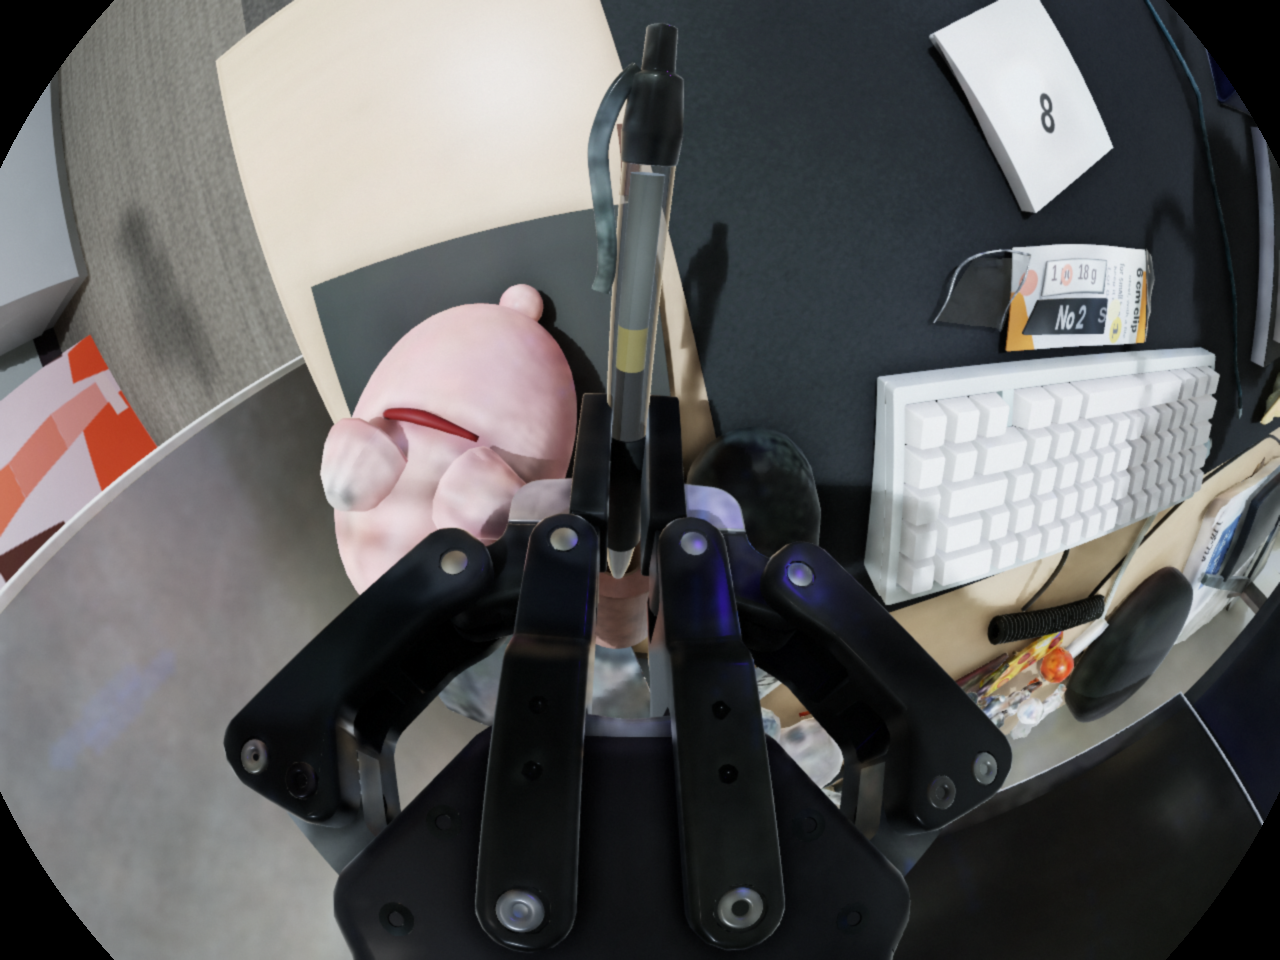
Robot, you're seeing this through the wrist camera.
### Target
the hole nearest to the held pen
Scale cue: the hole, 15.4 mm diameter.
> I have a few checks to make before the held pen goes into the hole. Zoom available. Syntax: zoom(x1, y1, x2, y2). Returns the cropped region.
zoom(490, 460, 700, 670)
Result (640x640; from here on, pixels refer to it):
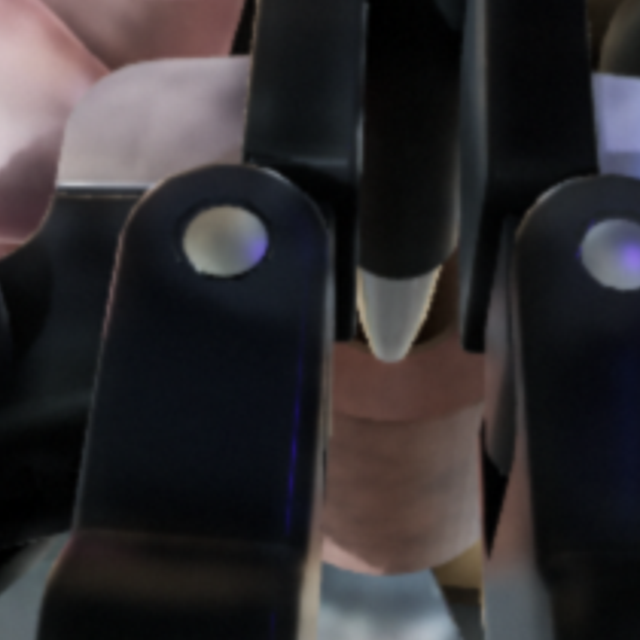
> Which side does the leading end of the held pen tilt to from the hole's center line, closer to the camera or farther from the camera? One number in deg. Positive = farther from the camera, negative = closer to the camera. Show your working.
Leading end at (389,348)
30 mm back along its center line: (404,140)
If it were straight, that would be at (396,173)
The difference has a component of 34.6 px farther from the camera
At about 8.93 px/mm, that's 34.6 / 8.93 = 3.9 mm
Its rear end leans asin(3.9 / 30) = 7° that way, so its leading end points closer to the camera
Answer: -7
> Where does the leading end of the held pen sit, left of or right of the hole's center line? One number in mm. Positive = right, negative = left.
0.0
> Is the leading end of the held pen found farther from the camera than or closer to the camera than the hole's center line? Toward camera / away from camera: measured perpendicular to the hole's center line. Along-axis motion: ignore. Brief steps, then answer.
Leading end at (389,348), hole at (392,287)
Gap along the axis ≈ 3.2 mm
Pushed straight in, it lands at (388,364)
Its miss has a component of 76.2 px closer to the camera
Scale that way ≈ 7.93 px/mm
Offset = 76.2 / 7.93 = 9.6 mm
Answer: Closer
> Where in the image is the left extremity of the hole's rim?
(320,284)
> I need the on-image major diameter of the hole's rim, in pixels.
143 px
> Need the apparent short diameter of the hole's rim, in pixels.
119 px
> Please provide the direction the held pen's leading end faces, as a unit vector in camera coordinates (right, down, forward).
[-0.08, 0.75, 0.65]
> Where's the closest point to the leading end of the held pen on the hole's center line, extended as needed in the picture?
(392,271)
